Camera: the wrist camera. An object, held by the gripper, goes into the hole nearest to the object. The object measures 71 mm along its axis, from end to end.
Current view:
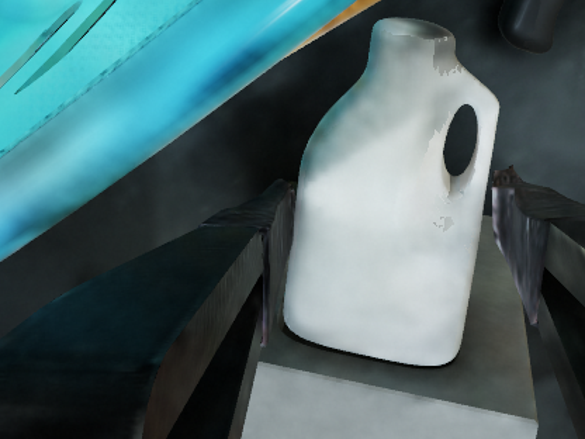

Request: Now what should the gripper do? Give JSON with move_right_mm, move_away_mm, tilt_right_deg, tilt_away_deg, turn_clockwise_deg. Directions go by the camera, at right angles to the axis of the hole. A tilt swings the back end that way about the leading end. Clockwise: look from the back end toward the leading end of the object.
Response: {"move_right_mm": -0.5, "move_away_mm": 3.6, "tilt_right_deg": -1, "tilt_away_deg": -3, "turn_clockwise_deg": 0}

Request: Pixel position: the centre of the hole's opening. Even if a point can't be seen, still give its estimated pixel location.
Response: [371, 309]

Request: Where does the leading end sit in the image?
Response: [372, 316]

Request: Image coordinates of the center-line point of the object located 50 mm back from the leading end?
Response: [401, 118]

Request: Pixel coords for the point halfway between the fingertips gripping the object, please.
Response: [390, 189]

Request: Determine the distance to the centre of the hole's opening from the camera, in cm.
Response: 17.5 cm

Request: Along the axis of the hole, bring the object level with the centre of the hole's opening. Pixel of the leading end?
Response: [372, 320]

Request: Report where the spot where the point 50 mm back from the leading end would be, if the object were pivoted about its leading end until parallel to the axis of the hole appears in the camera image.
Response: [397, 122]
